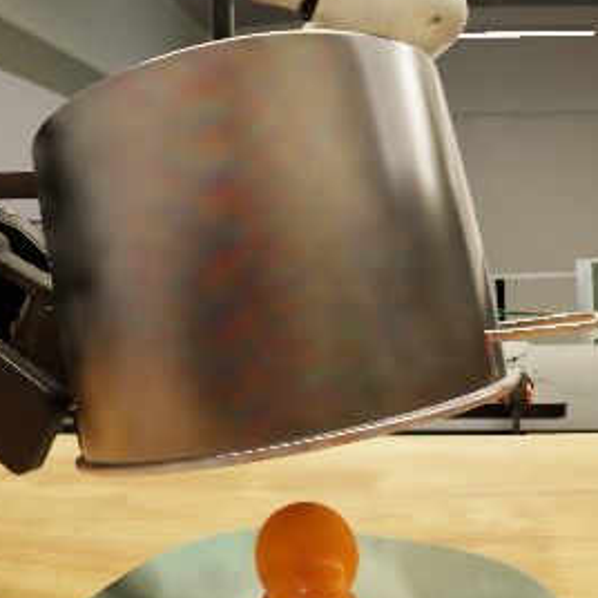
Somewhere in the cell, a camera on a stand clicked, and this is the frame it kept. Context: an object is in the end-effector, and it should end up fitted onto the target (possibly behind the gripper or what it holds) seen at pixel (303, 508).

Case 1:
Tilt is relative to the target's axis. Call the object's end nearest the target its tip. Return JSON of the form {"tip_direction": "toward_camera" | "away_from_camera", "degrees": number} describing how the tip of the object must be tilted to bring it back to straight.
{"tip_direction": "away_from_camera", "degrees": 3.8}
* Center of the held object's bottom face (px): [297, 420]
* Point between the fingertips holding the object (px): [102, 424]
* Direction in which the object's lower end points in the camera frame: [0.20, 0.98, 0.04]
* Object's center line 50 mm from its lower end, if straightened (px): [286, 187]
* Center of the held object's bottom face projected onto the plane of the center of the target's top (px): [301, 508]
